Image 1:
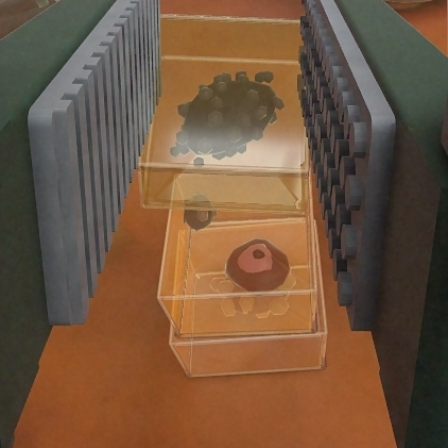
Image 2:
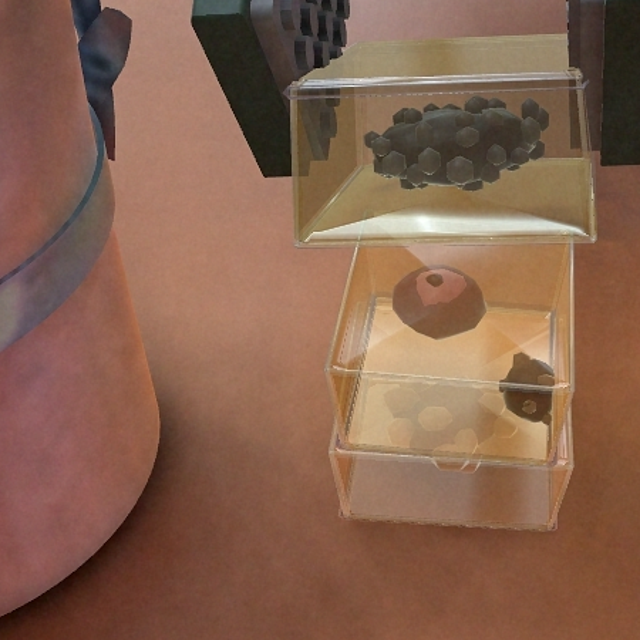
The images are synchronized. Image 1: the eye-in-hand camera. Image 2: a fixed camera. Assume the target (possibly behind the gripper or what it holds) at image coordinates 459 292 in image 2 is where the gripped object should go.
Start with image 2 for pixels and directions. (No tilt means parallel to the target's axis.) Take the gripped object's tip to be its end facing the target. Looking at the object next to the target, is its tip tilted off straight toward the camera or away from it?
Its tip is tilted off toward the camera.
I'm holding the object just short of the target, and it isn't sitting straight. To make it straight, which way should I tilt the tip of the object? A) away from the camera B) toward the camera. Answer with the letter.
A
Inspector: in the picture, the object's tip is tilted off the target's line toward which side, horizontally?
Right
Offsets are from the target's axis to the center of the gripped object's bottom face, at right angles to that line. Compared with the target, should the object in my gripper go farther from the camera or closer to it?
It should go farther from the camera.
